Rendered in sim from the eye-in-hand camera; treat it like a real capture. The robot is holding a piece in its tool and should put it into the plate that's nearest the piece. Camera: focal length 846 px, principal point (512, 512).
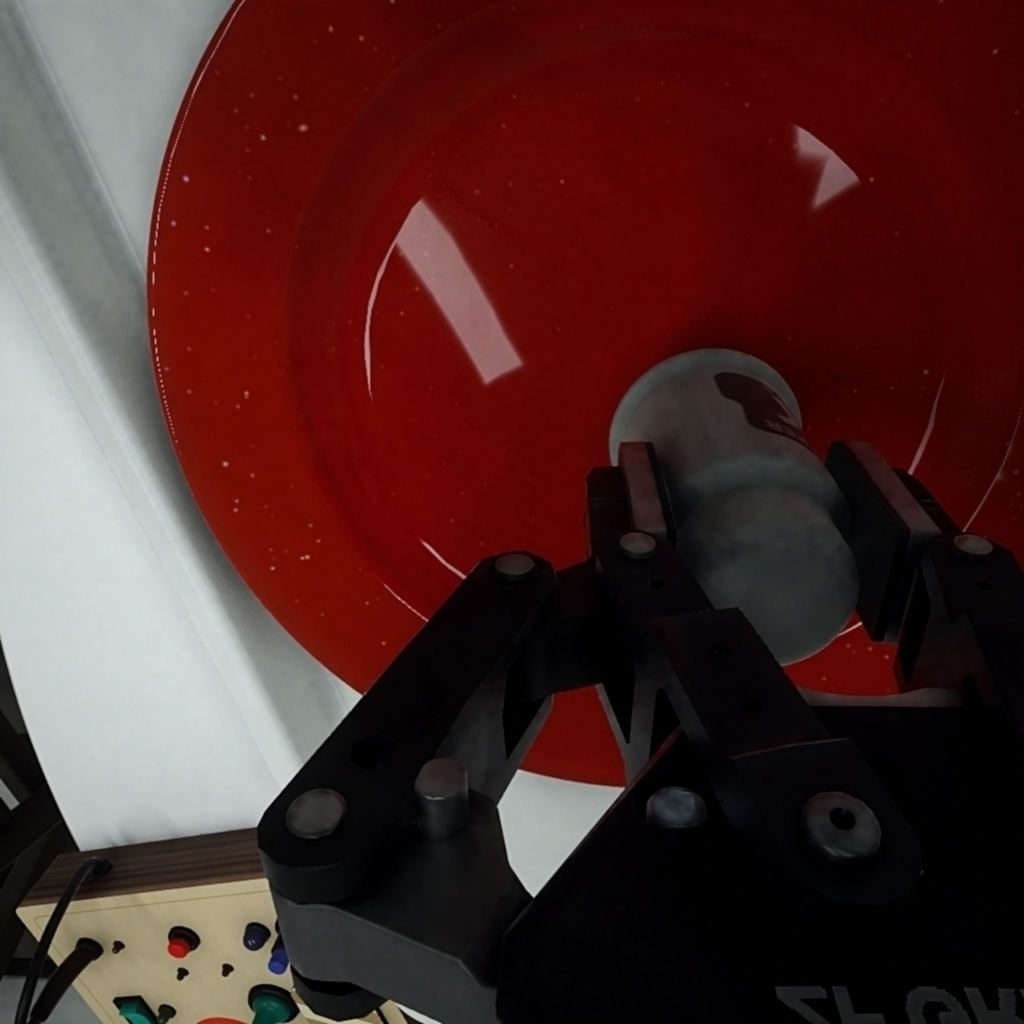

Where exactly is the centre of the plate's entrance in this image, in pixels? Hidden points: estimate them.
(626, 395)

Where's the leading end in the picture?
(703, 438)

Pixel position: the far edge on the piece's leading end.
(700, 519)

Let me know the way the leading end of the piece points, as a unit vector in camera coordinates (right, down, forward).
[0.03, -0.48, 0.88]

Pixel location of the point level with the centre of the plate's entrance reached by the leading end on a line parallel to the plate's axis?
(699, 403)

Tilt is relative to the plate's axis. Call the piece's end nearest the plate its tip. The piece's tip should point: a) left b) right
b

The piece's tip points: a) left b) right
a

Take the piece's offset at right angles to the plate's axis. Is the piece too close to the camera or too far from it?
Too far

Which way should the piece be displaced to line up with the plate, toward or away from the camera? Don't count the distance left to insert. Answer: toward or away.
toward

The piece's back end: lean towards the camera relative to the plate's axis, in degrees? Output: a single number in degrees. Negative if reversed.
-3

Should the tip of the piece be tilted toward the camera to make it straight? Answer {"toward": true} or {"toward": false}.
{"toward": false}

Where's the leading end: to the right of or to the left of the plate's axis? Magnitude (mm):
right, 18.9 mm
